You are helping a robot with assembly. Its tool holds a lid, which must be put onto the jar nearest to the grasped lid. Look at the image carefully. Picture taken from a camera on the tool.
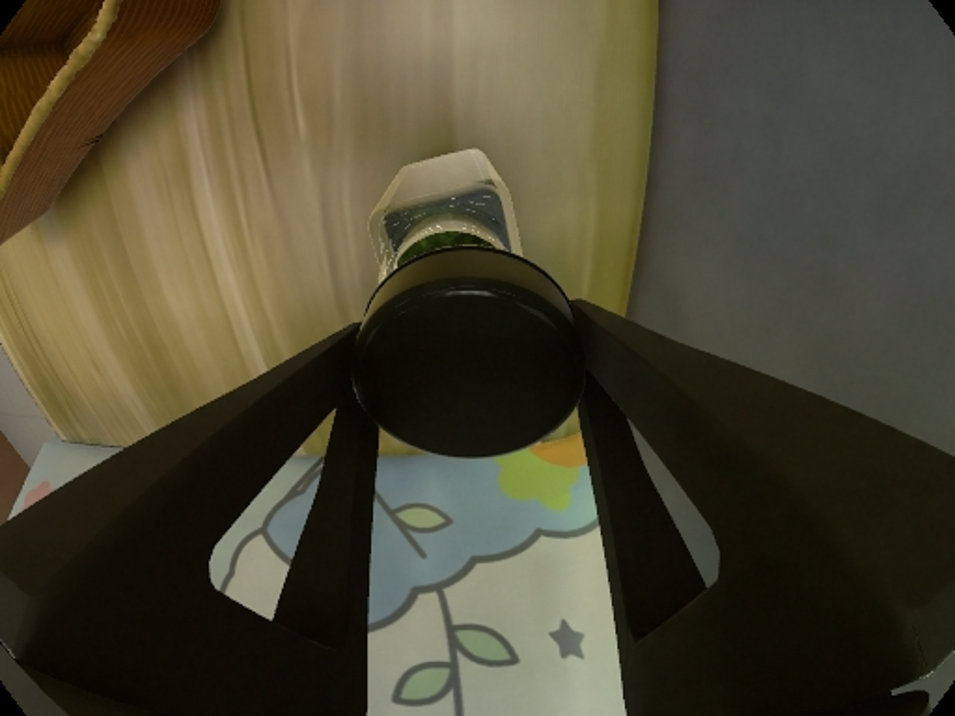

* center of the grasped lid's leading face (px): (469, 345)
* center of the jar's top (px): (451, 292)
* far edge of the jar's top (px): (454, 353)
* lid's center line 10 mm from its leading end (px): (468, 378)
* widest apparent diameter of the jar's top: 149 px
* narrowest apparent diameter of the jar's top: 132 px
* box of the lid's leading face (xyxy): [363, 244, 576, 418]
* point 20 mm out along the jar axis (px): (451, 337)
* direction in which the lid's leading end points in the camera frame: [0.00, -0.63, 0.78]
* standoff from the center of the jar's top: 23 mm
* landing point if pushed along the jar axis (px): (465, 292)
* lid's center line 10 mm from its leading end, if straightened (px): (471, 376)
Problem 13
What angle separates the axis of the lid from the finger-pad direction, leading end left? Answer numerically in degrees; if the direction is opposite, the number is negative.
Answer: -0.4
